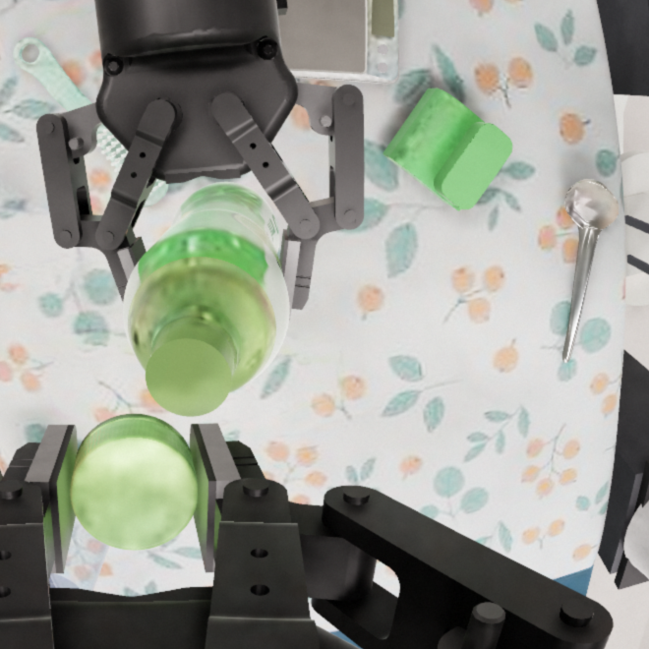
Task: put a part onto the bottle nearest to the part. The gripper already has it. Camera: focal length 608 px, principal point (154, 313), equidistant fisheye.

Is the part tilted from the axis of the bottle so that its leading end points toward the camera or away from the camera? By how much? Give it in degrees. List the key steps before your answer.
If it were straight, the part would be seen about 37° from end-on
It's seen about 22° from end-on
Its rear end leans 37 - 22 = 15° toward the camera, so its leading end points away from the camera
Answer: Away, 15 degrees
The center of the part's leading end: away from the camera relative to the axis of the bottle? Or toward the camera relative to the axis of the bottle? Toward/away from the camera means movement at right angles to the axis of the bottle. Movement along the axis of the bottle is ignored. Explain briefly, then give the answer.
Leading end at (134, 469), bottle at (188, 378)
Gap along the axis ≈ 31.6 mm
Pushed straight on, it lands at (155, 410)
Its miss has a component of 40.2 px away from the camera
Scale that way ≈ 2.97 px/mm
Offset = 40.2 / 2.97 = 13.5 mm
Answer: Away
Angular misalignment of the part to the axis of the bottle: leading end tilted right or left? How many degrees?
Left, 8 degrees
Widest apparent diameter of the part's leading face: 119 px
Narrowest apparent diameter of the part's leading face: 108 px
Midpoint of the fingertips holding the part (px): (133, 469)
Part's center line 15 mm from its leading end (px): (134, 493)
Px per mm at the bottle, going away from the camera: 3.1
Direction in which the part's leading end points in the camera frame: [-0.03, -0.13, 0.99]
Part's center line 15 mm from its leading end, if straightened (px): (121, 504)
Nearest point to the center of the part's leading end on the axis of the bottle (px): (172, 435)
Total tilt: 17 degrees
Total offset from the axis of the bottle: 14.9 mm
